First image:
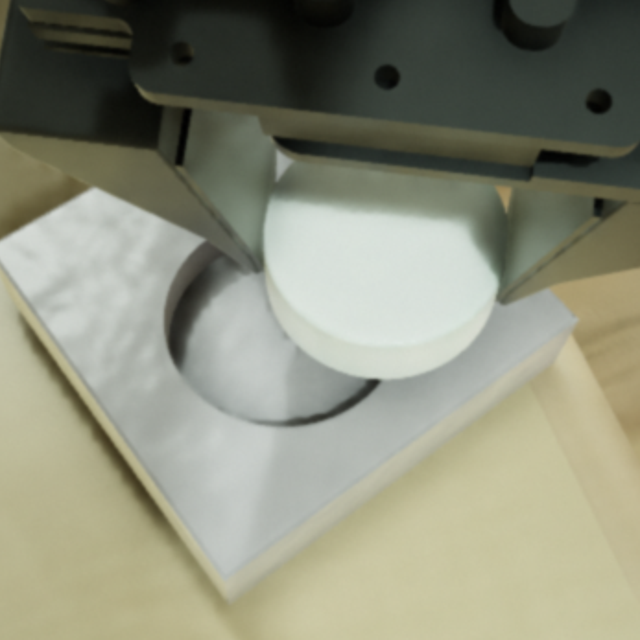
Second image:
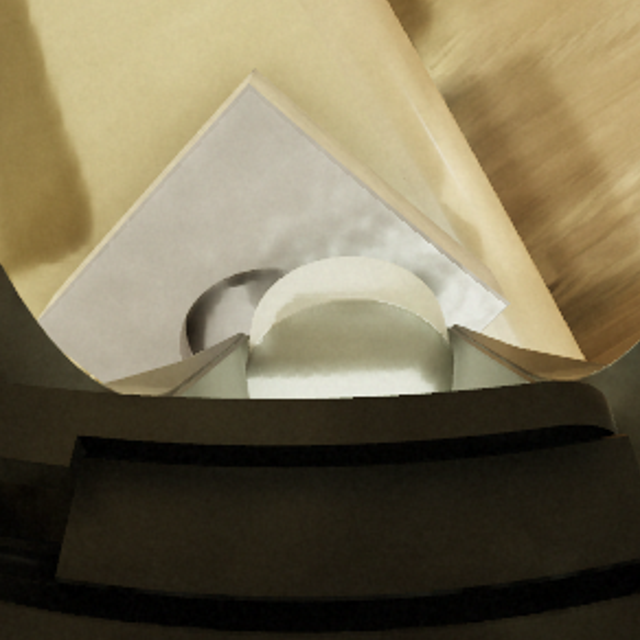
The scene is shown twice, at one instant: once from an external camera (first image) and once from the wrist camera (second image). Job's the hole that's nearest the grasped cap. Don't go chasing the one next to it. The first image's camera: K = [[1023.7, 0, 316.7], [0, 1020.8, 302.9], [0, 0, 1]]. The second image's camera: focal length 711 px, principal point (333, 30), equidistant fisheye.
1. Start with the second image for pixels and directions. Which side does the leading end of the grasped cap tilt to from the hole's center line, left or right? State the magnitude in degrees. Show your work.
Leading end at (348, 337)
10 mm back along its center line: (349, 364)
If it were straight, that would be at (351, 361)
The difference has a component of 1.4 px left
At about 4.65 px/mm, that's 1.4 / 4.65 = 0.3 mm
Its rear end leans asin(0.3 / 10) = 2° that way, so its leading end points right
=> Right, 2 deg

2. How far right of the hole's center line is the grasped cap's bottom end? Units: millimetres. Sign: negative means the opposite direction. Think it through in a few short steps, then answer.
Leading end at (348, 337), hole at (274, 352)
Gap along the axis ≈ 8.3 mm
Pushed straight in, it lands at (346, 320)
Its miss has a component of 72.4 px right
Scale that way ≈ 4.18 px/mm
Offset = 72.4 / 4.18 = 17.3 mm
=> 17.3

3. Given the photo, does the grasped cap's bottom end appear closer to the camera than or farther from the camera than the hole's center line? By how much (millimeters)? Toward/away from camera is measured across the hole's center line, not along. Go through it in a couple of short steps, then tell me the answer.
The second image: leading end at (348, 337), hole at (274, 352)
The first image: leading end at (381, 270), hole at (283, 315)
Let g be the gap along the axis, d the offset away from the second image's camera, and s the offset to the right in the second image
s ≈ 17.3 mm
In the second image it looks -4.4 mm out along the axis: 0.53 g + 0.84 d - 0.08 s = -4.4
In the first image it looks 8.8 mm out along the axis: 0.46 g - 0.88 d - 0.16 s = 8.8
Solving: g = 8.3 mm, d = -8.8 mm
=> Closer, 8.8 mm

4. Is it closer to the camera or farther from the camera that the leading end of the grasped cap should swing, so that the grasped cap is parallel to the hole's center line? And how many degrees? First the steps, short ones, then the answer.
If it were straight, the grasped cap would be seen about 31° from end-on
It's seen about 36° from end-on
Its rear end leans 36 - 31 = 5° farther from the camera, so its leading end points closer to the camera
=> Farther, 5 deg
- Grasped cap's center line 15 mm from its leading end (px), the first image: (385, 235)
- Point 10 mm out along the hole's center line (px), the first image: (283, 290)
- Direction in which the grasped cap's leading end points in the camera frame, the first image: [0.01, 0.39, 0.92]
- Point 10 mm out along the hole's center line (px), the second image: (273, 374)
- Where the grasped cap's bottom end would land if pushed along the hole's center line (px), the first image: (377, 291)

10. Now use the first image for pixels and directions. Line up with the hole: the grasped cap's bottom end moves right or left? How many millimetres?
Left, 18.0 mm

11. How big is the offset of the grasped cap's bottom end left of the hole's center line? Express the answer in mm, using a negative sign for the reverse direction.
-18.0
